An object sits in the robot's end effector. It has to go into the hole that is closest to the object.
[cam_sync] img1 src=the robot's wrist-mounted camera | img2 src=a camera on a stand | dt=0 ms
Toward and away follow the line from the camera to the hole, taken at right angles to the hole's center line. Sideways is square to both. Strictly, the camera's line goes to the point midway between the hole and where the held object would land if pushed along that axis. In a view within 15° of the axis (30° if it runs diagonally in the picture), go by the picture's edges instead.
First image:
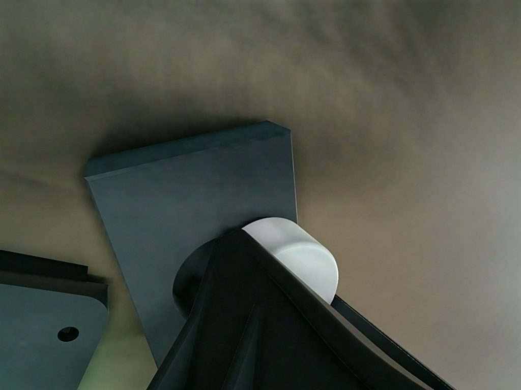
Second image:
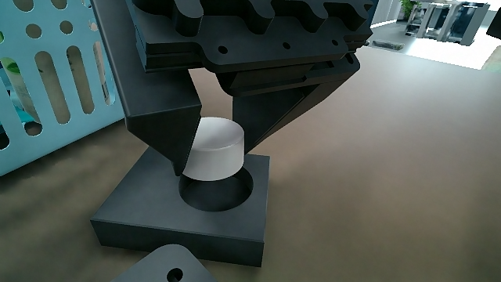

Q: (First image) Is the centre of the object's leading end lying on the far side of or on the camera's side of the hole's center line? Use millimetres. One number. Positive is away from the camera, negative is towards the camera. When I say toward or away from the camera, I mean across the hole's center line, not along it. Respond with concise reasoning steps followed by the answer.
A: The first image: leading end at (263, 265), hole at (228, 282)
The second image: leading end at (210, 160), hole at (216, 182)
Let g be the gap along the axis, d the offset away from the first image's camera, and s the offset to the right in the first image
s ≈ 14.3 mm
In the first image it looks 1.0 mm out along the axis: 0.66 g + 0.75 d - 0.06 s = 1.0
In the second image it looks -3.0 mm across the axis (right is positive): 1.0 d - 0.06 s = -3.0
Solving: g = 5.2 mm, d = -2.1 mm
=> -2.1
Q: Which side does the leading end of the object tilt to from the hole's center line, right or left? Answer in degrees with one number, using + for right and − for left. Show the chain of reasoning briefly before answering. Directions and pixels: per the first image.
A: Leading end at (263, 265)
10 mm back along its center line: (276, 280)
If it were straight, that would be at (275, 281)
The difference has a component of 1.5 px right
At about 2.91 px/mm, that's 1.5 / 2.91 = 0.5 mm
Its back end leans asin(0.5 / 10) = 3° that way, so its leading end points left
=> -3
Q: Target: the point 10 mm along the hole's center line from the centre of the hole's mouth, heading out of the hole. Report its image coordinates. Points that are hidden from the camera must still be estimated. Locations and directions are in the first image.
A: (237, 299)
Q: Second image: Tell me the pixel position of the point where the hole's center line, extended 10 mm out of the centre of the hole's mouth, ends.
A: (216, 169)
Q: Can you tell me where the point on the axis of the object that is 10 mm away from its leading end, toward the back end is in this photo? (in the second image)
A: (210, 145)
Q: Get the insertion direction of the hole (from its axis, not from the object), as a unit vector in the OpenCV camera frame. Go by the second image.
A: [-0.05, 0.84, 0.55]
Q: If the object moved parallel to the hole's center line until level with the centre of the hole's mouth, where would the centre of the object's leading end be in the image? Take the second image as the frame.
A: (211, 167)
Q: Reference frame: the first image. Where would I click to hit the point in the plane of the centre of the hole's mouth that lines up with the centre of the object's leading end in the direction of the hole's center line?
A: (258, 258)
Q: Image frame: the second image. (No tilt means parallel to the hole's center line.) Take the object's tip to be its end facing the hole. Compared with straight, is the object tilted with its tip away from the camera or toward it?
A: It's tilted with its tip toward the camera.
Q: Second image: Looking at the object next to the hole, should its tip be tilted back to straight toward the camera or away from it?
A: Its tip should be tilted back away from the camera.
